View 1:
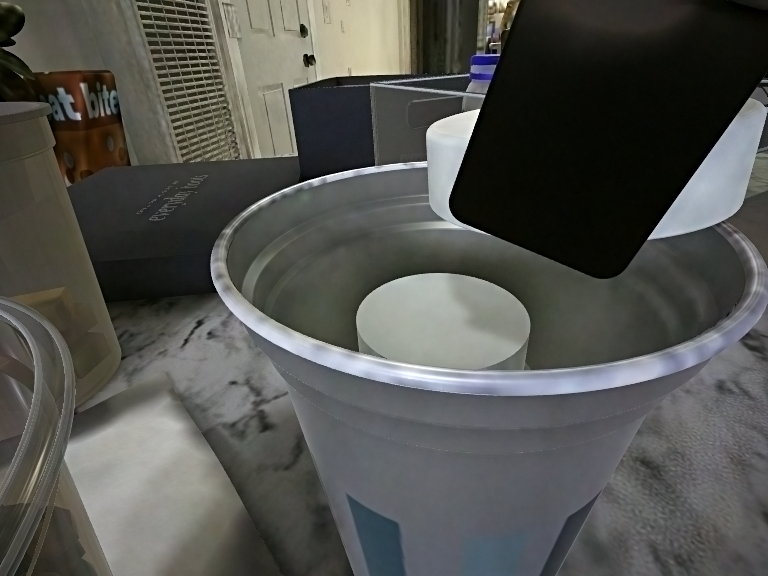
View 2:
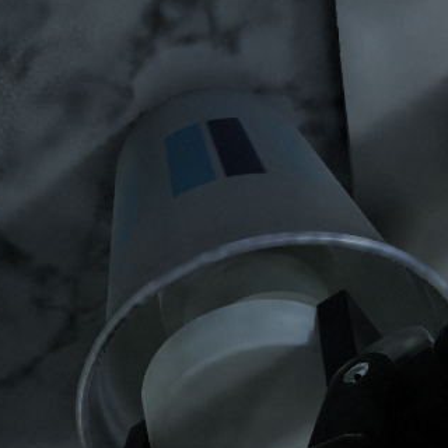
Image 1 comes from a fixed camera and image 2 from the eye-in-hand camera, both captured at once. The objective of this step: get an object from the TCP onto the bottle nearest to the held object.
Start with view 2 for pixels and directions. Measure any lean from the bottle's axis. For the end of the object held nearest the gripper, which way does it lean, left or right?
right

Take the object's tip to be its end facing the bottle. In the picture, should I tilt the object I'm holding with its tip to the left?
No

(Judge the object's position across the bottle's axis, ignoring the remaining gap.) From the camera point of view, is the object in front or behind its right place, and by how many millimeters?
In front, 21.9 mm

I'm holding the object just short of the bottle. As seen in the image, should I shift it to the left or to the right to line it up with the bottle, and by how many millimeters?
To the right, 5.9 mm

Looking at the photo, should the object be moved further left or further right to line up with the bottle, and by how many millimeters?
Further right, 5.9 mm

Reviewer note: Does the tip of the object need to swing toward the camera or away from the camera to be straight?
The tip needs to swing 4° away from the camera.

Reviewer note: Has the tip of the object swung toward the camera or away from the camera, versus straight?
The tip has swung 4° toward the camera.

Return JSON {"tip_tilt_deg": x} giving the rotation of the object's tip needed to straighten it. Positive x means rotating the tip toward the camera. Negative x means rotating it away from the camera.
{"tip_tilt_deg": -4}
